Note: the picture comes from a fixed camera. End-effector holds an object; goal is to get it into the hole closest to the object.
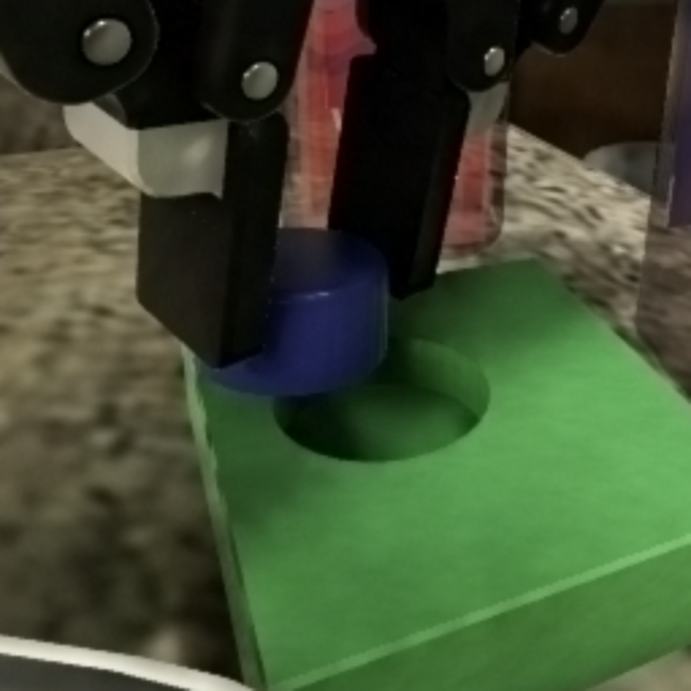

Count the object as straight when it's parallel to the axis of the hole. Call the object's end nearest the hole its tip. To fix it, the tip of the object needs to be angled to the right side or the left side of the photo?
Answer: It needs to be angled to the right side.
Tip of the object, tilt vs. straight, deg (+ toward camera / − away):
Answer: 3.2°
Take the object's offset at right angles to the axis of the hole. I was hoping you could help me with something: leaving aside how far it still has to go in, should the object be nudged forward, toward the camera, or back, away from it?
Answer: forward
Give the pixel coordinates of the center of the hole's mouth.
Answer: [384, 392]
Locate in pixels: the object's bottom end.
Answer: [293, 347]
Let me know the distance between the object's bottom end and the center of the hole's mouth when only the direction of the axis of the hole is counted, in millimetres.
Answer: 3.4 mm
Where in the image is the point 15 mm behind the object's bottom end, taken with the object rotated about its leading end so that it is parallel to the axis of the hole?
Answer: [289, 267]
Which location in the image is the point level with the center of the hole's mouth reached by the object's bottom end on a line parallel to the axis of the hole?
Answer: [293, 364]
